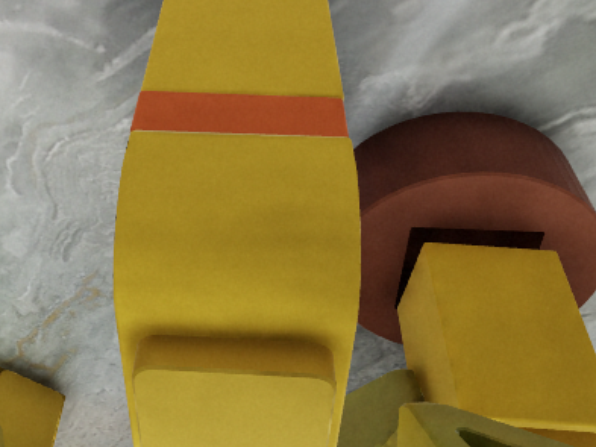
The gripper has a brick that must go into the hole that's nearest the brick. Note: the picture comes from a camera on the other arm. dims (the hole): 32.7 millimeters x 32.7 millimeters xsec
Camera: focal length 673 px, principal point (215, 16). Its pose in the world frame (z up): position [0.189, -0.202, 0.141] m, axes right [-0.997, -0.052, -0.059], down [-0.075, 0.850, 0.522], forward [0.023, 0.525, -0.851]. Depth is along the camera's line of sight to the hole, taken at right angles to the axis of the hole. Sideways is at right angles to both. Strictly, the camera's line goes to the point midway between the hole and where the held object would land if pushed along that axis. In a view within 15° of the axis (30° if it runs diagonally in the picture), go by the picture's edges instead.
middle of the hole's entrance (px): (465, 272)
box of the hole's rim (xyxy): [394, 226, 545, 314]
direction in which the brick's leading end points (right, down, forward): [0.05, -0.62, 0.78]
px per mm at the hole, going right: 4.0
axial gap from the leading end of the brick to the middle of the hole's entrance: 4.2 mm
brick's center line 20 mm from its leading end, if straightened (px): (495, 356)
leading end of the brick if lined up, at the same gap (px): (469, 286)
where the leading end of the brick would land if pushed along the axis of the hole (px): (467, 267)
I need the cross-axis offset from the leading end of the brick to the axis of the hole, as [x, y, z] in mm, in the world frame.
[0.1, 2.0, 0.0]
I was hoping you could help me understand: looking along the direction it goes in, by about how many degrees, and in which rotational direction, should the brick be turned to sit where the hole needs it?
3° counterclockwise
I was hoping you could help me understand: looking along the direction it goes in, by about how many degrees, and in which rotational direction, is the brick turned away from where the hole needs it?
3° clockwise
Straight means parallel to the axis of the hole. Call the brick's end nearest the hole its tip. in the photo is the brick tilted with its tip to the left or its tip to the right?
right
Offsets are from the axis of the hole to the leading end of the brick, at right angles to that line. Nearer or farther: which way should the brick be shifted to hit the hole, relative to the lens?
Farther
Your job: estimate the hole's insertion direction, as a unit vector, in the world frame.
[0.00, 0.00, -1.00]
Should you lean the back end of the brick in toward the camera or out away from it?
toward
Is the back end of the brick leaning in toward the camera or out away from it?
away
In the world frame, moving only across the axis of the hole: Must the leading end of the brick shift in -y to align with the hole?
no
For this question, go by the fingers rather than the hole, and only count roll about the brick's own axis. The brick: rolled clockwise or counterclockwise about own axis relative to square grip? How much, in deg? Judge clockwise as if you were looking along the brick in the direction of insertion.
1 deg clockwise
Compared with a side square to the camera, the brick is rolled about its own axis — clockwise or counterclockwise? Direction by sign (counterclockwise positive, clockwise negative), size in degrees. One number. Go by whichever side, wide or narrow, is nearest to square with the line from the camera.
-23
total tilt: 7 deg
